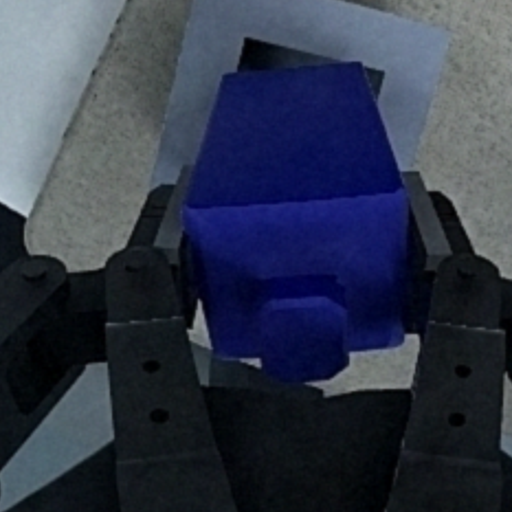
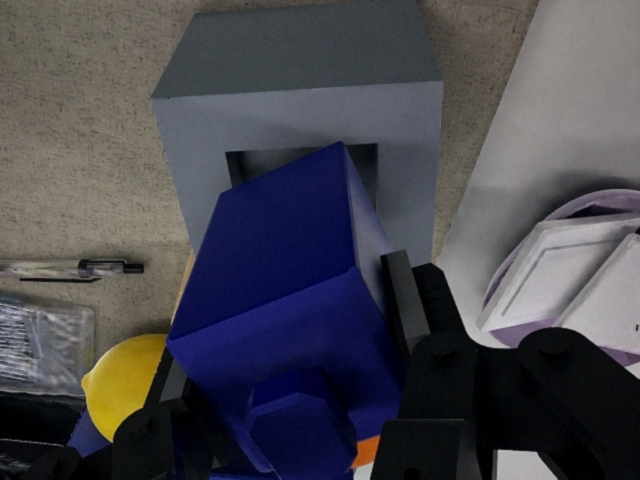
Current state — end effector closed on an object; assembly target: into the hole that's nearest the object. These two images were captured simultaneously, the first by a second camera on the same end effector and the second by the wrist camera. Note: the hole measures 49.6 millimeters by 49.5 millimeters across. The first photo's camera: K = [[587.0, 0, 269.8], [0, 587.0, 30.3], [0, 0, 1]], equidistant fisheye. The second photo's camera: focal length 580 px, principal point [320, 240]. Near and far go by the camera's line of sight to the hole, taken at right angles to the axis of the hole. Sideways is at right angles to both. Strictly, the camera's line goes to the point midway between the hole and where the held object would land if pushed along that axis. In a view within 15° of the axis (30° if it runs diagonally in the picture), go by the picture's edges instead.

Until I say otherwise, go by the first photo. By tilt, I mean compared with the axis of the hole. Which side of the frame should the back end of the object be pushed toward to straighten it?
Right
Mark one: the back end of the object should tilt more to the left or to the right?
right
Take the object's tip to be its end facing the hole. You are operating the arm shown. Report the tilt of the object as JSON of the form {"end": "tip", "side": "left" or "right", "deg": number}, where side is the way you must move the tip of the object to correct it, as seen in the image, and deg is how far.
{"end": "tip", "side": "left", "deg": 8.1}
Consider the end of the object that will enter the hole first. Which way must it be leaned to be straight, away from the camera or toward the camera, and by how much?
Away from the camera, 8.2°
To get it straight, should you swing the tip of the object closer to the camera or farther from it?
farther
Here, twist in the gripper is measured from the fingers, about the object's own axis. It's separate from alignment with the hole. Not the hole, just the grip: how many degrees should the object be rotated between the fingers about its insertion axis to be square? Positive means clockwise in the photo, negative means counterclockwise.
7.1°
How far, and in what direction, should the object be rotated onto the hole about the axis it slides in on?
20.6 degrees clockwise
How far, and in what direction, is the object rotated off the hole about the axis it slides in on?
20.6 degrees counterclockwise
